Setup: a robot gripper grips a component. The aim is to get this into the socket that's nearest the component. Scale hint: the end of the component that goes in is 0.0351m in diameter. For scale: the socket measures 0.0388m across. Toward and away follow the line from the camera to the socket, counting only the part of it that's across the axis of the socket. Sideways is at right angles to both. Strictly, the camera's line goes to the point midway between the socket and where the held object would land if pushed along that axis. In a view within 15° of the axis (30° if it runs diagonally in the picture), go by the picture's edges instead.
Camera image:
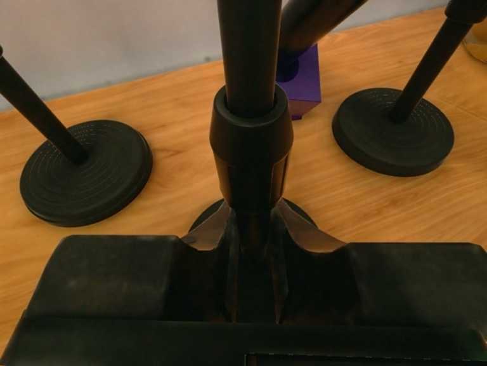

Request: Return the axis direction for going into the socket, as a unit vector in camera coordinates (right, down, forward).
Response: [-0.27, 0.09, 0.96]
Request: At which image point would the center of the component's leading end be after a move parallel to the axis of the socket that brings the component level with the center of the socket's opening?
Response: (275, 52)
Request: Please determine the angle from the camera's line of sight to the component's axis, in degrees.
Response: 40
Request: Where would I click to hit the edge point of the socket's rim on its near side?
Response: (269, 77)
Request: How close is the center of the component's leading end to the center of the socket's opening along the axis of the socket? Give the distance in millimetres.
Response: 9 mm
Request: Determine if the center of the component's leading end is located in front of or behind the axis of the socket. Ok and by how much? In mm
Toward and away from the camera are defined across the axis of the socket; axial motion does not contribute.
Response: 5 mm behind
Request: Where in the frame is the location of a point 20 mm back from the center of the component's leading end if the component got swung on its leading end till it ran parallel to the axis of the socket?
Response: (290, 30)
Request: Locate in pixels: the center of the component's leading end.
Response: (279, 46)
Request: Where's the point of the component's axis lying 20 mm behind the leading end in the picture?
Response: (292, 33)
